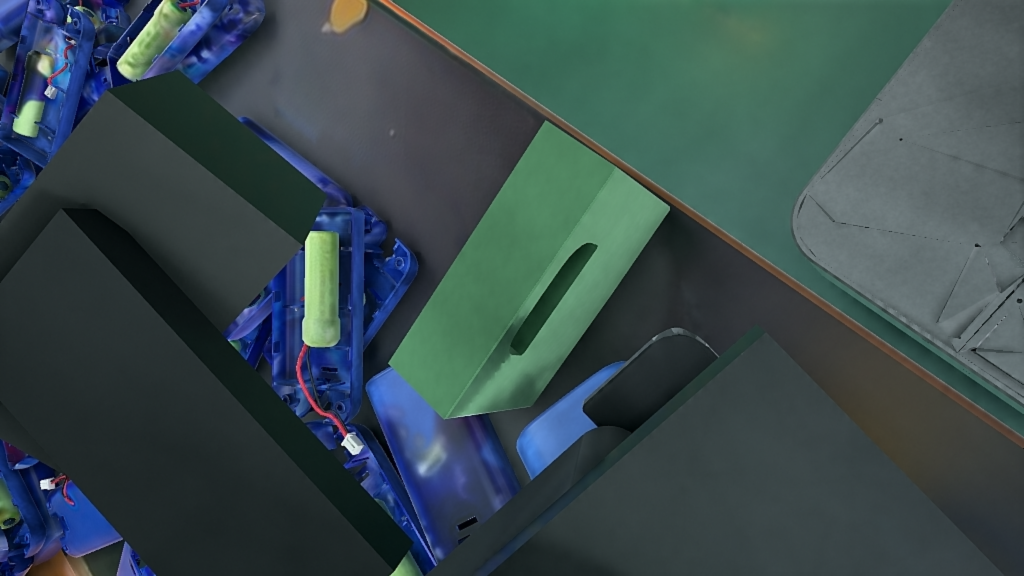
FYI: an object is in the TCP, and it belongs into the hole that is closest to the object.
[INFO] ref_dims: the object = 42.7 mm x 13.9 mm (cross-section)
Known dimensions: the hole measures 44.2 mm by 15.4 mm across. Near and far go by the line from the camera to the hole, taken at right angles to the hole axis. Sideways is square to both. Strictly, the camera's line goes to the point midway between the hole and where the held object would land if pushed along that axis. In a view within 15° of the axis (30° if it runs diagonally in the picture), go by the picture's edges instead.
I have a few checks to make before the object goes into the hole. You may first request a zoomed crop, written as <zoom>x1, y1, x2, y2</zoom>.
<zoom>350, 130, 770, 550</zoom>
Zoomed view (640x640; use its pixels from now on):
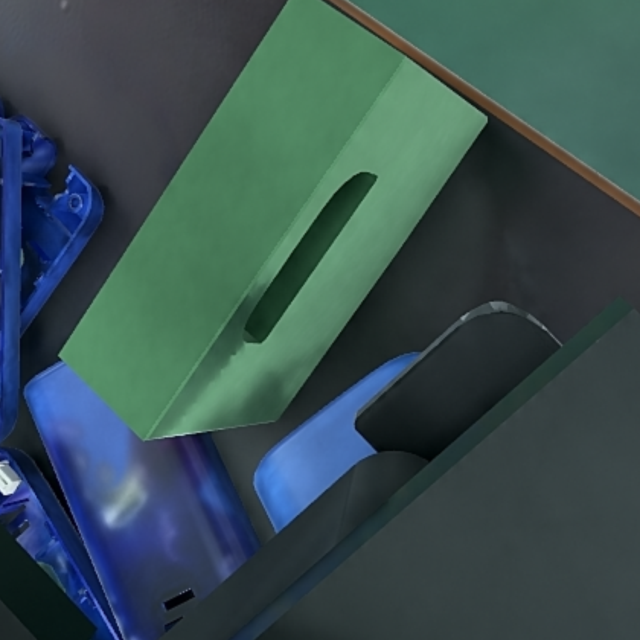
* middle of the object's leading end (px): (338, 415)
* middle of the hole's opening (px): (305, 259)
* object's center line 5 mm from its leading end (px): (349, 433)
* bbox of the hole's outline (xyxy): [243, 172, 376, 343]
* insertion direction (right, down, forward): [-0.70, -0.58, 0.42]
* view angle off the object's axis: 53°
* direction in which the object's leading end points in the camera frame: [-0.36, -0.58, 0.73]
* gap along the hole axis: 28 mm
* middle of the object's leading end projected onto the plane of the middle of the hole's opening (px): (237, 325)
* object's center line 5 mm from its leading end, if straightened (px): (358, 432)

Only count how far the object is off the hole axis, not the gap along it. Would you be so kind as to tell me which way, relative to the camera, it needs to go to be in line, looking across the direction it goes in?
Away from the camera

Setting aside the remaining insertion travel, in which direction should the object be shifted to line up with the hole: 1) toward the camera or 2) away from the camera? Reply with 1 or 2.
2

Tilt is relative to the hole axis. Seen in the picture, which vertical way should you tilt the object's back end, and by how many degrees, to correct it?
Up, 13°

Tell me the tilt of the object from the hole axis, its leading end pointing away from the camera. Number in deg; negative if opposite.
+23

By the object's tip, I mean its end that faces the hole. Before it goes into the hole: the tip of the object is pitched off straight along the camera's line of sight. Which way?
Away from the lens

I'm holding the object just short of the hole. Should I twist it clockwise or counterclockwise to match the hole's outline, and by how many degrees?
Counterclockwise, 16 degrees.
